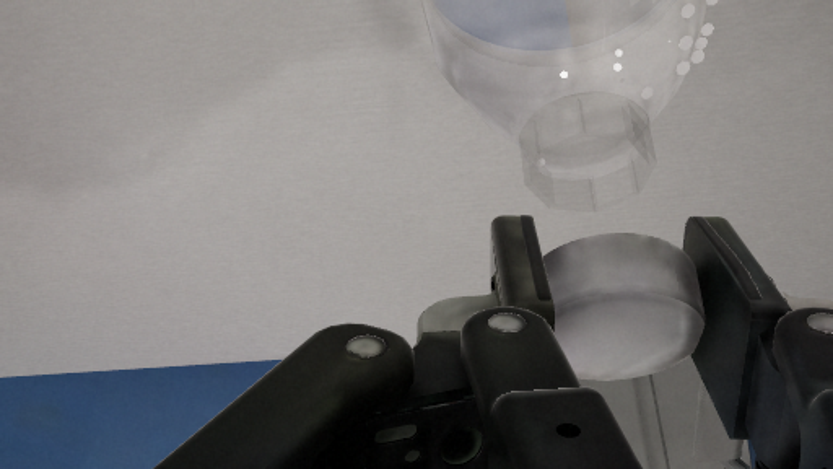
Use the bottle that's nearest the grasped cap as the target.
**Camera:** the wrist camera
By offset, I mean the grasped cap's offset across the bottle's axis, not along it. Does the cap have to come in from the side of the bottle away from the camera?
Yes
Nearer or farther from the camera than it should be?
farther
